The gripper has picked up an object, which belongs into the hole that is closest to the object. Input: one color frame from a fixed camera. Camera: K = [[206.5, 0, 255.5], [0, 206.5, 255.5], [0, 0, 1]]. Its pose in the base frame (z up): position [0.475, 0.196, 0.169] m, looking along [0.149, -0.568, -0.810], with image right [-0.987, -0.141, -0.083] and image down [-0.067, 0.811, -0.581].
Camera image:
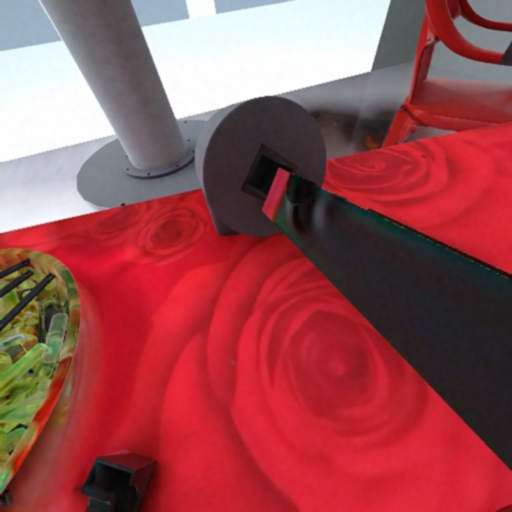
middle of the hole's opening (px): x=269, y=178
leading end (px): x=287, y=196
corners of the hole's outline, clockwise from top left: x=263, y=150, x=293, y=168, x=275, y=202, x=245, y=187
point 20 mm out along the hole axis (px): x=282, y=185
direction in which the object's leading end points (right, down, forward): [-0.32, -0.53, 0.78]
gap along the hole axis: 29.3 mm
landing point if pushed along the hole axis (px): x=268, y=183
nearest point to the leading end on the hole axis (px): x=289, y=189
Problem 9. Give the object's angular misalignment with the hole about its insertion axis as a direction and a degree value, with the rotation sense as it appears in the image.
anticlockwise 7 deg
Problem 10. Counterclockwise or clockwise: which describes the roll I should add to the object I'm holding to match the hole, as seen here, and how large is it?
Clockwise, 7°.
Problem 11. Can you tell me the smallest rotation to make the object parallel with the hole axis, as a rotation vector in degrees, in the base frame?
[1, 0, 0]
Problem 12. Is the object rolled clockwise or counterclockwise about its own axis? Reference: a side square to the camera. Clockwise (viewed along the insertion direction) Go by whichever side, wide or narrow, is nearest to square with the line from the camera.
counterclockwise
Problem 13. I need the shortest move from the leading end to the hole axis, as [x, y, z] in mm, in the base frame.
[-0.9, -1.6, 2.9]
